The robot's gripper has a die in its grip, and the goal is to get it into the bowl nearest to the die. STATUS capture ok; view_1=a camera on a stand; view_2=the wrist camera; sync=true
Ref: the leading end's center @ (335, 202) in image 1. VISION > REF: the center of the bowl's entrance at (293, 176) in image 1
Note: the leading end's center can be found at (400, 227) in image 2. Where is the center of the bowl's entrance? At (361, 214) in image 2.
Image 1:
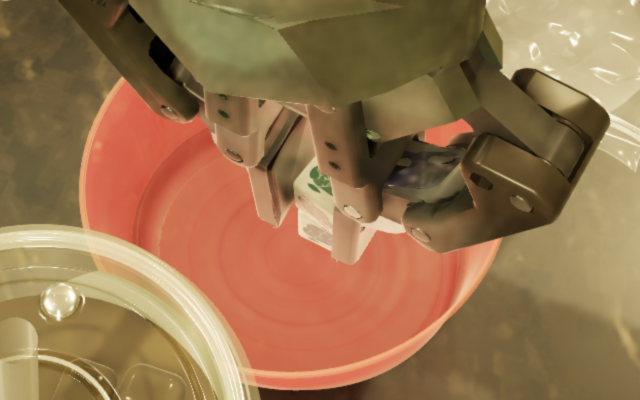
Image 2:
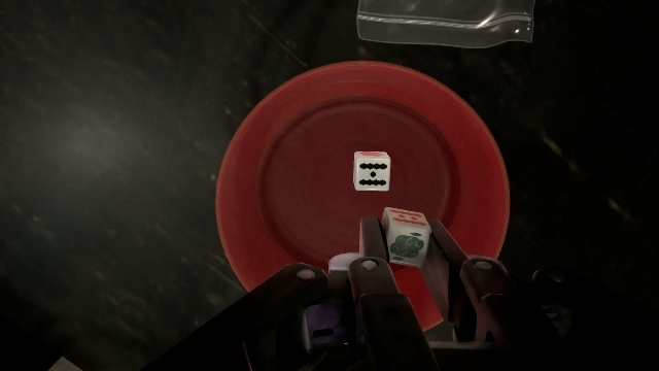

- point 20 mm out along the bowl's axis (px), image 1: (291, 138)
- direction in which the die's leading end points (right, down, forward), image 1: [0.03, 0.41, 0.91]
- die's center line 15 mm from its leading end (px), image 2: (406, 244)
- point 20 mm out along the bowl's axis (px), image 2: (364, 230)
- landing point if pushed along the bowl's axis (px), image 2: (398, 224)
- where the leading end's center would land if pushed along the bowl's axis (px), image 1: (335, 210)
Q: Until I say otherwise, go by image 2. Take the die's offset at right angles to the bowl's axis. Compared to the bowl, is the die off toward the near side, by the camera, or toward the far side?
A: Toward the far side, 8.7 mm.
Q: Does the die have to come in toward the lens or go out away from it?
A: in
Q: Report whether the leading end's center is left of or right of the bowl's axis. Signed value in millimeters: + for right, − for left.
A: 13.1
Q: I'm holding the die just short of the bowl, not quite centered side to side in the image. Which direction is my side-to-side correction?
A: Leftward.
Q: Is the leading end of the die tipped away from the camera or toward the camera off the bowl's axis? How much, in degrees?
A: toward, 5°
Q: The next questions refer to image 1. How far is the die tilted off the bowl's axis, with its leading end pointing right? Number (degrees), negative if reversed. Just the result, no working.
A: 1
